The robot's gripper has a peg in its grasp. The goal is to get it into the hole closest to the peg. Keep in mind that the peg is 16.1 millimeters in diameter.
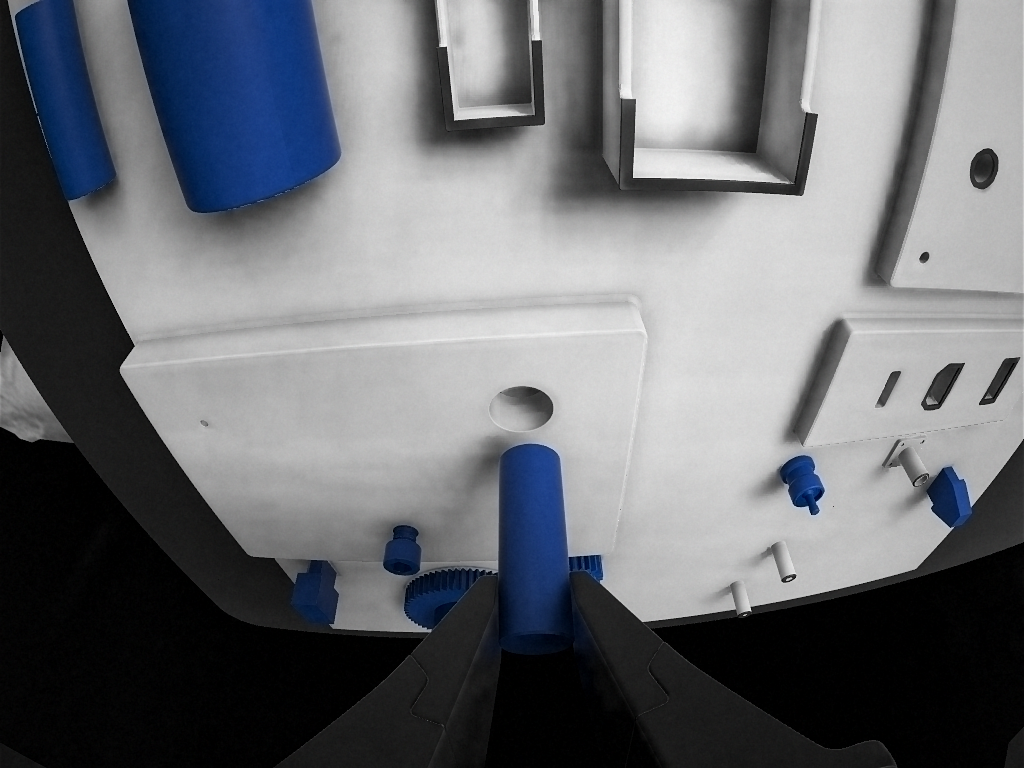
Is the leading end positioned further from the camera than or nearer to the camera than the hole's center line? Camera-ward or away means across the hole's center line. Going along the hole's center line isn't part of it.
further

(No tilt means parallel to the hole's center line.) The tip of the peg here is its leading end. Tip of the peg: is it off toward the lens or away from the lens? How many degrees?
Toward the lens, 2°

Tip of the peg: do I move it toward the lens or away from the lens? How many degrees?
Away from the lens, 2°

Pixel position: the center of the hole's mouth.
(521, 410)

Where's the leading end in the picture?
(529, 461)

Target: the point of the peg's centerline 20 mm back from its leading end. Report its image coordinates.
(532, 527)

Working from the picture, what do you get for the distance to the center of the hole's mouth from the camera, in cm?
14.0 cm

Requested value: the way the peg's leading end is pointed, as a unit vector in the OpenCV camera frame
[-0.01, -0.69, 0.72]

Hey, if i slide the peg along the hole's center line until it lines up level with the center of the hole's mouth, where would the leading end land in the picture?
(528, 432)

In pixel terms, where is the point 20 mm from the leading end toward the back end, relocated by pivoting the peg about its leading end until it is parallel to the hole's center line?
(532, 526)
